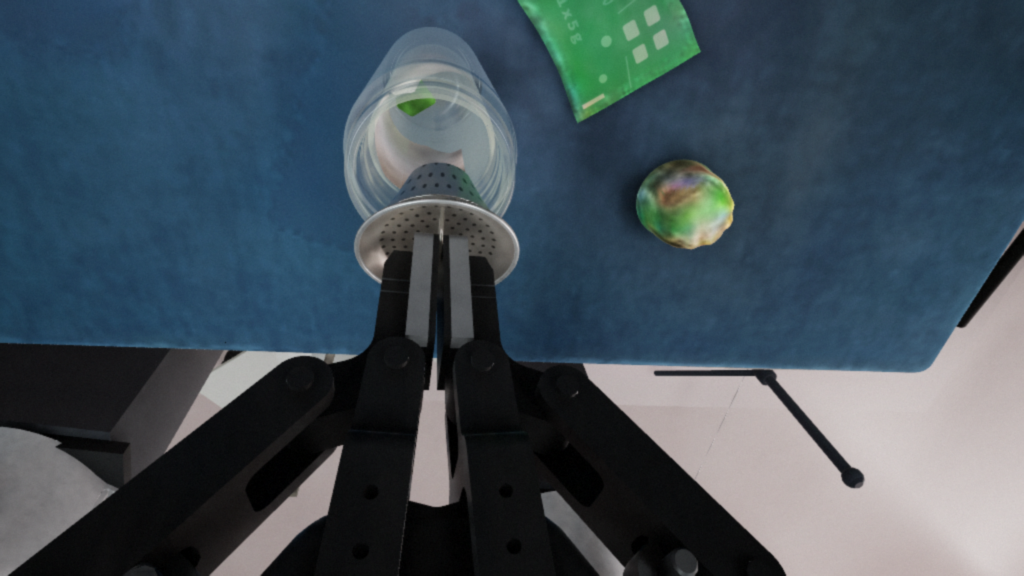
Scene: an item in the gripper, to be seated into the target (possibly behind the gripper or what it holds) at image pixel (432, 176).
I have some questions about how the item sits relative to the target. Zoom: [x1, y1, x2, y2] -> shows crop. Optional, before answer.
[290, 40, 550, 300]
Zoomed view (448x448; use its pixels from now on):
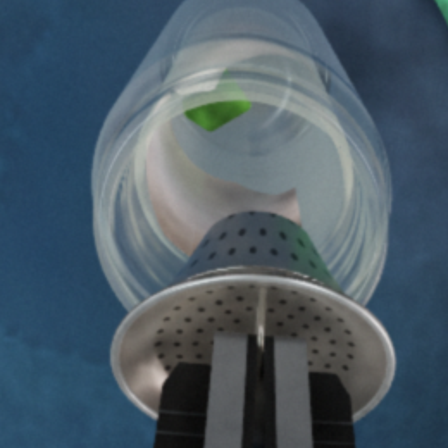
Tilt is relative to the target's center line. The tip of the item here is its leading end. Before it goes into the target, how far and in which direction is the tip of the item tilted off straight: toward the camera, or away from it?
27.5° toward the camera
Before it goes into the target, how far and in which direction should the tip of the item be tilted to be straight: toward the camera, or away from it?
27.5° away from the camera
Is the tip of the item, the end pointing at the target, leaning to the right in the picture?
Yes
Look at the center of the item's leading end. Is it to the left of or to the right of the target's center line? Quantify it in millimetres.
right, 2.5 mm
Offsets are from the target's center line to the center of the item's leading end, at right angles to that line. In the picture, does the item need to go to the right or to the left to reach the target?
It needs to go to the left.
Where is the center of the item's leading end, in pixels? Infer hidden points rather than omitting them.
x=258, y=251
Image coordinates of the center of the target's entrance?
x=244, y=235
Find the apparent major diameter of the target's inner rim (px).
265 px
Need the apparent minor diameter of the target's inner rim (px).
251 px
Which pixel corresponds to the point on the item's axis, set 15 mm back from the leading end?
x=256, y=315
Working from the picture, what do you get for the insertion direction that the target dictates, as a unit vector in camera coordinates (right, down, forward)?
[-0.13, -0.49, 0.86]
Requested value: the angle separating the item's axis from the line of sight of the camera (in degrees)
46.1°
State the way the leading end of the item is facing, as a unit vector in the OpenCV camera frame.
[-0.06, -0.84, 0.54]
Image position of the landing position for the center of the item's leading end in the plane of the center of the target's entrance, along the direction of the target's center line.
x=258, y=237
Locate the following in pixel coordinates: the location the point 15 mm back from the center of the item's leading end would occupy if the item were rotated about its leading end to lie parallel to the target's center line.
x=259, y=280
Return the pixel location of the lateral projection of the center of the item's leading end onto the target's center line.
x=244, y=249
